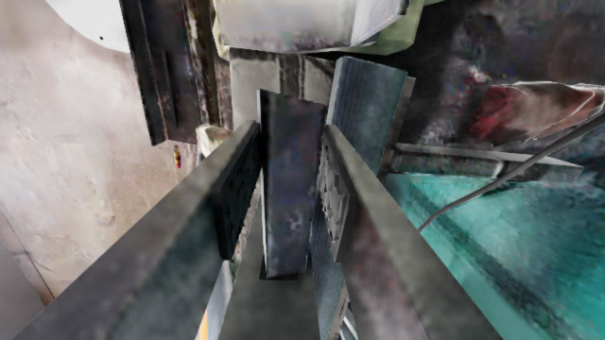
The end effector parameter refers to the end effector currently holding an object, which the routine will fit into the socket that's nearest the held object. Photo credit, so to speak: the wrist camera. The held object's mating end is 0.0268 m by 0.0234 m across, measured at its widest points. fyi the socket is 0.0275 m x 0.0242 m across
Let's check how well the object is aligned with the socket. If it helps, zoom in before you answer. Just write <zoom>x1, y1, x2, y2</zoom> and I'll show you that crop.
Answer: <zoom>160, 120, 380, 340</zoom>
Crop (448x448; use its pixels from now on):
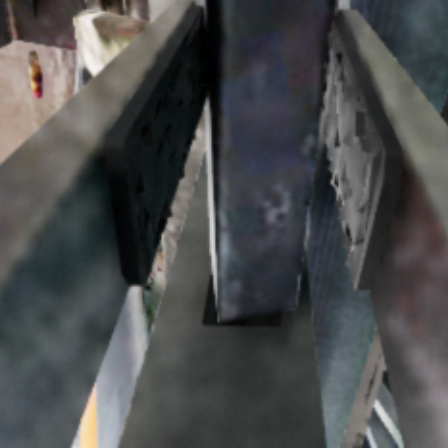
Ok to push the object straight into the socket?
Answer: Not yet. Roll the object 12° clockwise, as seen from its back end. Then guide it straight in.
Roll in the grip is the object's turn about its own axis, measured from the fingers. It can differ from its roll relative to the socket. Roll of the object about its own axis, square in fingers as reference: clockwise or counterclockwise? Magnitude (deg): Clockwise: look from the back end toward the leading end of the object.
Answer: counterclockwise, 12°
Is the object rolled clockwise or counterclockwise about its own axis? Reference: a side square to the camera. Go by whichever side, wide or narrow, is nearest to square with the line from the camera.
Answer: counterclockwise
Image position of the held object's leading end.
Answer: [250, 279]
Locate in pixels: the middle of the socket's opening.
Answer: [249, 284]
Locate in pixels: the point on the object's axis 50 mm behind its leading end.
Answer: [256, 127]
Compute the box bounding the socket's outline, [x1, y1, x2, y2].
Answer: [201, 250, 292, 326]
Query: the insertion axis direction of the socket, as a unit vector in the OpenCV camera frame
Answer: [-0.07, 0.92, 0.39]
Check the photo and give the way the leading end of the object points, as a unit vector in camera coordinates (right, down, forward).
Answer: [-0.07, 0.93, 0.37]
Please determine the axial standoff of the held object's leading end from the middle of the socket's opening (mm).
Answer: 1.9 mm
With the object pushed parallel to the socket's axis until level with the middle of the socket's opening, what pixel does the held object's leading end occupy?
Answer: [250, 284]
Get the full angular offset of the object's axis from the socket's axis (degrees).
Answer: 1°
